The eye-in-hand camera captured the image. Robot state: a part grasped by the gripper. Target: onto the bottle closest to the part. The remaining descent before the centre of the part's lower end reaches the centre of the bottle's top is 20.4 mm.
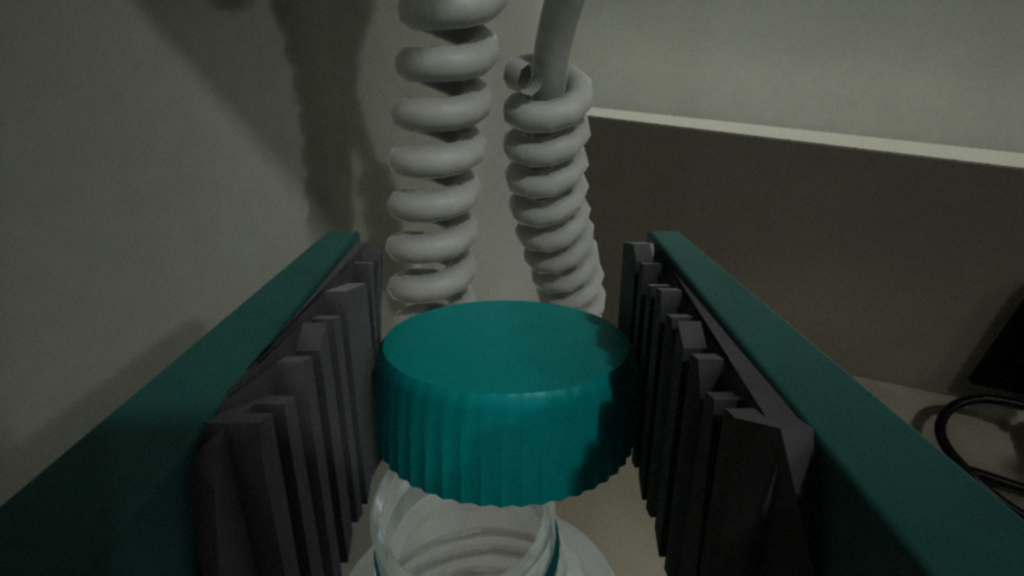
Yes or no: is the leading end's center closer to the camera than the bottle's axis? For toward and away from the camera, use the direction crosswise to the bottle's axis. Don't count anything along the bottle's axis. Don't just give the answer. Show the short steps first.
Leading end at (505,426), bottle at (462,502)
Gap along the axis ≈ 20.4 mm
Pushed straight on, it lands at (508,512)
Its miss has a component of 14.8 px closer to the camera
Scale that way ≈ 6.13 px/mm
Offset = 14.8 / 6.13 = 2.4 mm
Answer: Yes
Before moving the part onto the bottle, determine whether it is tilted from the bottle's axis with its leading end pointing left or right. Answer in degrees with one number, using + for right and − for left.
-3
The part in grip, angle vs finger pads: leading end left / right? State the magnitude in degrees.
0 deg
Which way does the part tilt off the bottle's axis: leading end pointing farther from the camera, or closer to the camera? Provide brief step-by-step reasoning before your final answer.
Leading end at (505,426)
10 mm back along its center line: (506,353)
If it were straight, that would be at (504,372)
The difference has a component of 23.4 px farther from the camera
At about 6.17 px/mm, that's 23.4 / 6.17 = 3.8 mm
Its rear end leans asin(3.8 / 10) = 22° that way, so its leading end points closer to the camera
Answer: Closer
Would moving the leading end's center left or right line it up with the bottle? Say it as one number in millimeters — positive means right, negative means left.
-6.7
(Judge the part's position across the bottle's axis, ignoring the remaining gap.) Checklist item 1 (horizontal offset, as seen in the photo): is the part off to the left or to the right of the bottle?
Right
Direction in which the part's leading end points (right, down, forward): [-0.01, 0.96, 0.29]
